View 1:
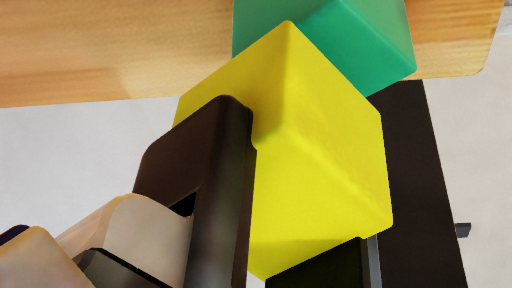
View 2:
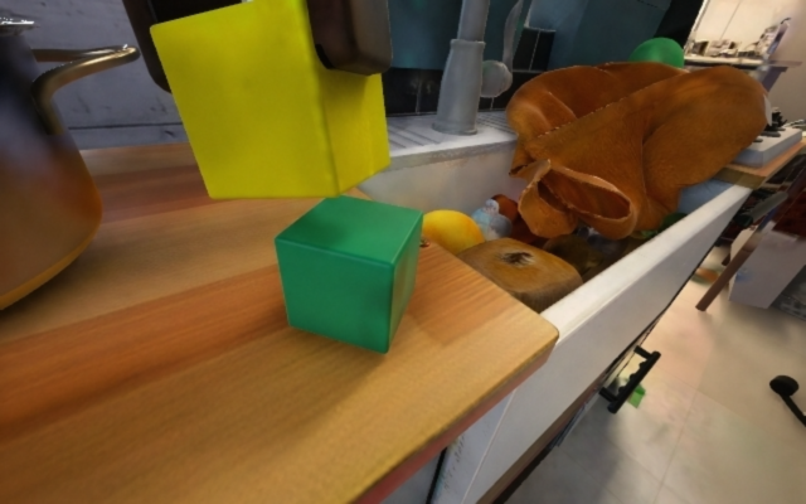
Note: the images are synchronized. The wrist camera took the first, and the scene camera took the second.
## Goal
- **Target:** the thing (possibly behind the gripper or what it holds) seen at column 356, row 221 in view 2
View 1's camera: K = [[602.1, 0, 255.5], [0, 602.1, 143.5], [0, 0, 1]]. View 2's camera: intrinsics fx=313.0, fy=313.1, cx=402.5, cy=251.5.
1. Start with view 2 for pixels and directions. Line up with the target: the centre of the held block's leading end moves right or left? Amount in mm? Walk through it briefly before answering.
Leading end at (310, 181), target at (356, 221)
Gap along the axis ≈ 11.1 mm
Pushed straight on, it lands at (314, 225)
Its miss has a component of 41.9 px left
Scale that way ≈ 4.08 px/mm
Offset = 41.9 / 4.08 = 10.3 mm
So: 10.3 mm right

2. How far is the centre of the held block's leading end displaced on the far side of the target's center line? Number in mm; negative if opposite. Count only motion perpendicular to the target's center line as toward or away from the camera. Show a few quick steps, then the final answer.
View 2: leading end at (310, 181), target at (356, 221)
View 1: leading end at (279, 104), target at (324, 70)
Let g be the gap along the axis, d the offset away from view 2's camera, and s the offset to the right in view 2
s ≈ -10.3 mm
In view 2 it looks 9.0 mm out along the axis: 0.88 g + 0.47 d + 0.03 s = 9.0
In view 1 it looks 5.9 mm out along the axis: 0.76 g - 0.57 d + 0.3 s = 5.9
Solving: g = 11.1 mm, d = -1.0 mm
So: -1.0

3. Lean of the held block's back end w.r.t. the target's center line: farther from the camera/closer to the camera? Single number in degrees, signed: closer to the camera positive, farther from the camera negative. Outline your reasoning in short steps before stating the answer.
If it were straight, the held block would be seen about 69° from end-on
It's seen about 80° from end-on
Its back end leans 80 - 69 = 11° farther from the camera, so its leading end points closer to the camera
So: -11

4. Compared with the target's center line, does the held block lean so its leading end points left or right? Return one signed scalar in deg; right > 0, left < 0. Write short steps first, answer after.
Leading end at (310, 181)
20 mm back along its center line: (288, 81)
If it were straight, that would be at (301, 81)
The difference has a component of 14.7 px left
At about 5.38 px/mm, that's 14.7 / 5.38 = 2.7 mm
Its back end leans asin(2.7 / 20) = 8° that way, so its leading end points right
So: 8
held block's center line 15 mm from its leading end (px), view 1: (276, 157)
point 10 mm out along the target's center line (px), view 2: (356, 184)
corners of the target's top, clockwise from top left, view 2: (271, 236), (331, 191), (424, 209), (392, 265)
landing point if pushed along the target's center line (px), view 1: (278, 62)

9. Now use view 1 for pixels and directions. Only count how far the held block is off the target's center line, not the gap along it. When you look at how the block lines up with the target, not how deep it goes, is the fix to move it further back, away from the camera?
Yes

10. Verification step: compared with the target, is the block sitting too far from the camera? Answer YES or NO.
NO

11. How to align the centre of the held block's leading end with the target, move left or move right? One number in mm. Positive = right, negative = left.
9.7

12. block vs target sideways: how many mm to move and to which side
9.7 mm, right

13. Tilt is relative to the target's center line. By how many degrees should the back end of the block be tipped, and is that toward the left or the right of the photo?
3°, toward the right.

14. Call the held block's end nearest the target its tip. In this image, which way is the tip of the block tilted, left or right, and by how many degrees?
Right, 3 degrees
